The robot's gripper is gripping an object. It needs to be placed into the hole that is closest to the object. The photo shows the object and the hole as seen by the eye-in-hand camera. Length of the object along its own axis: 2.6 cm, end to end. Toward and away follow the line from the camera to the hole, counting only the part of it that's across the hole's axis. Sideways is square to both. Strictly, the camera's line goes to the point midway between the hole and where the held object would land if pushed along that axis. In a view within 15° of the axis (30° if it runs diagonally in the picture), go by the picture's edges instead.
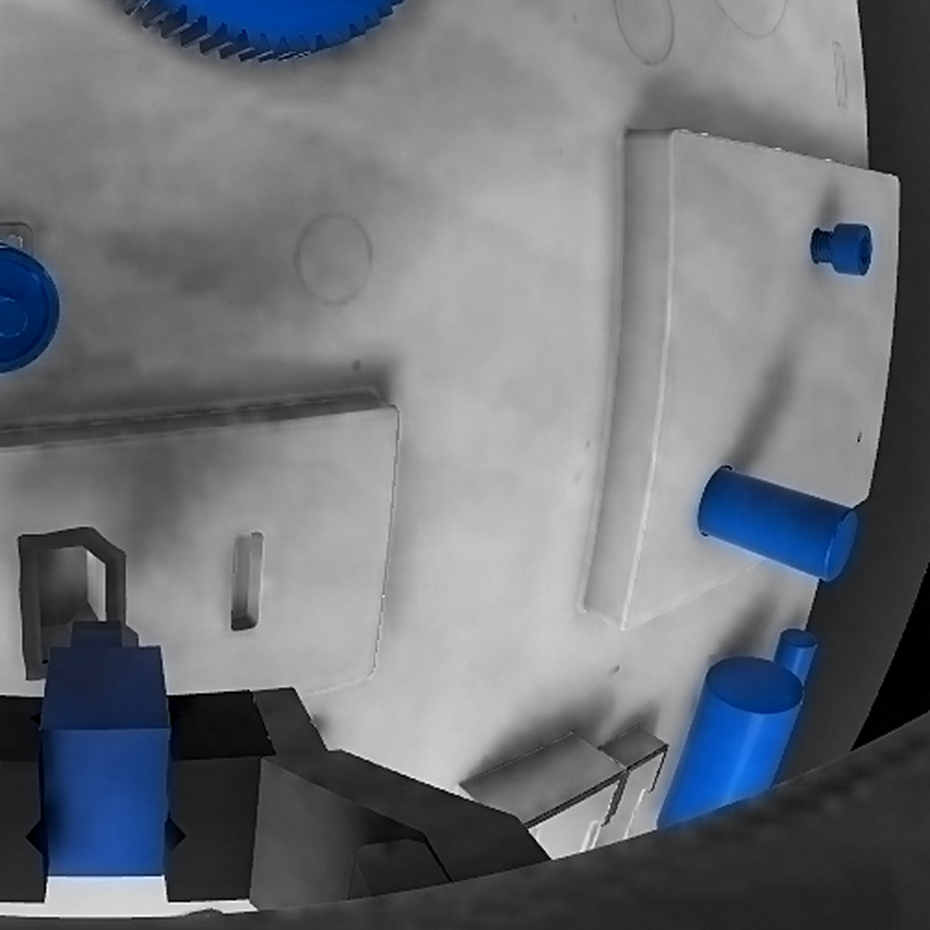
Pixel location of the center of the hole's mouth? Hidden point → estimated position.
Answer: (73, 605)
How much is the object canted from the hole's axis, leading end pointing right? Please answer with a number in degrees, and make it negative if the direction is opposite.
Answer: +15
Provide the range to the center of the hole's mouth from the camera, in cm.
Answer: 11.9 cm
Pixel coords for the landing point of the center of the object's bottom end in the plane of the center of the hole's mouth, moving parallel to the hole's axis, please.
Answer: (74, 620)
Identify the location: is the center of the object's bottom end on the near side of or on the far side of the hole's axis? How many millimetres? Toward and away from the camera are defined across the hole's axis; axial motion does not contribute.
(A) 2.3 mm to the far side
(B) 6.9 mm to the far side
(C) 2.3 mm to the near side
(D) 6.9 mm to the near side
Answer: A
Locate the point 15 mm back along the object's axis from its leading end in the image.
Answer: (105, 745)
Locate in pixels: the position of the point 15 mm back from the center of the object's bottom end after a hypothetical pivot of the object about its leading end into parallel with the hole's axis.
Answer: (143, 741)
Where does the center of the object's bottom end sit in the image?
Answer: (105, 675)
